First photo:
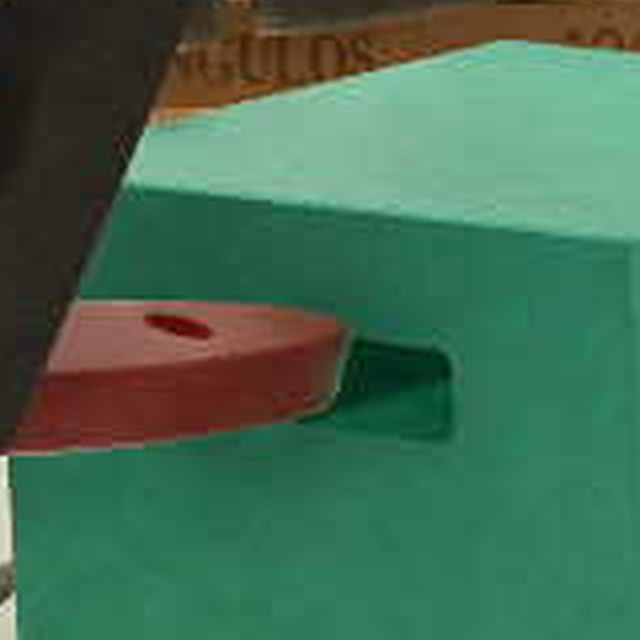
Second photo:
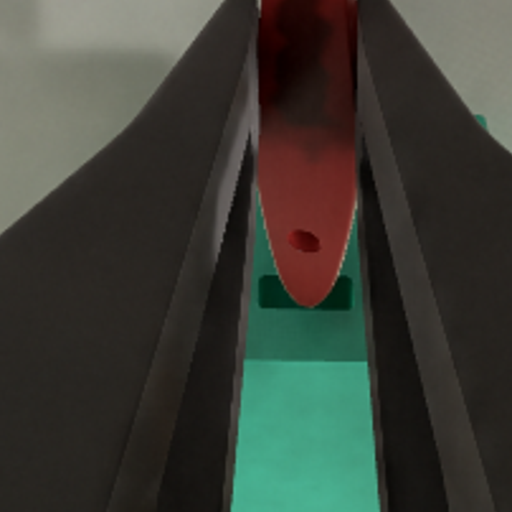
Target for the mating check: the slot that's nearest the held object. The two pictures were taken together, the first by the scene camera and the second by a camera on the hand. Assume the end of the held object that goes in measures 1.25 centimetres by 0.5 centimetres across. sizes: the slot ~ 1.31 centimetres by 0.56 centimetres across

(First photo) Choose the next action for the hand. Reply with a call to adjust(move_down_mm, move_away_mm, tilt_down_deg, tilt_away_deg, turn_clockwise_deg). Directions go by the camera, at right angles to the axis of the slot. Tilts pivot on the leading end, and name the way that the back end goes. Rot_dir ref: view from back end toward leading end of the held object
adjust(2.3, 0.2, 8, 3, -14)
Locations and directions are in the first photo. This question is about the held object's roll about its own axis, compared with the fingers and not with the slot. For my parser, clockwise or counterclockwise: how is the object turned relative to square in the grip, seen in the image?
clockwise
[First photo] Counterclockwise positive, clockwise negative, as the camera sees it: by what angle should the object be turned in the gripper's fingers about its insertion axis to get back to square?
14°
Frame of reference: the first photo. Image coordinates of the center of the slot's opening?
(369, 387)
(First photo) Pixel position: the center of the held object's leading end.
(333, 357)
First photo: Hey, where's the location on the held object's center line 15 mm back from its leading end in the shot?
(162, 367)
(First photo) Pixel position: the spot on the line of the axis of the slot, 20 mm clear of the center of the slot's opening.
(140, 451)
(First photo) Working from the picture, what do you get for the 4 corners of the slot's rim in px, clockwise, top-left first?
(283, 329), (451, 351), (455, 445), (288, 422)
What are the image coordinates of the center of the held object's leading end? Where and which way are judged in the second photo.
(309, 292)
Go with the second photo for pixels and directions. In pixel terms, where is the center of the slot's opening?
(305, 292)
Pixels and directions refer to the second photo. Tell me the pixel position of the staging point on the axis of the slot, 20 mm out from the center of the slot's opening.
(306, 180)
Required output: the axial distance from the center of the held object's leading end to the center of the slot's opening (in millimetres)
2.6
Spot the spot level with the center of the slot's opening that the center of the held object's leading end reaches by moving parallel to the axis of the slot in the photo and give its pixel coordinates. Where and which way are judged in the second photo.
(309, 305)
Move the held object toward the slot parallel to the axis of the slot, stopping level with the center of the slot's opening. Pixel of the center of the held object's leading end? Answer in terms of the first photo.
(361, 349)
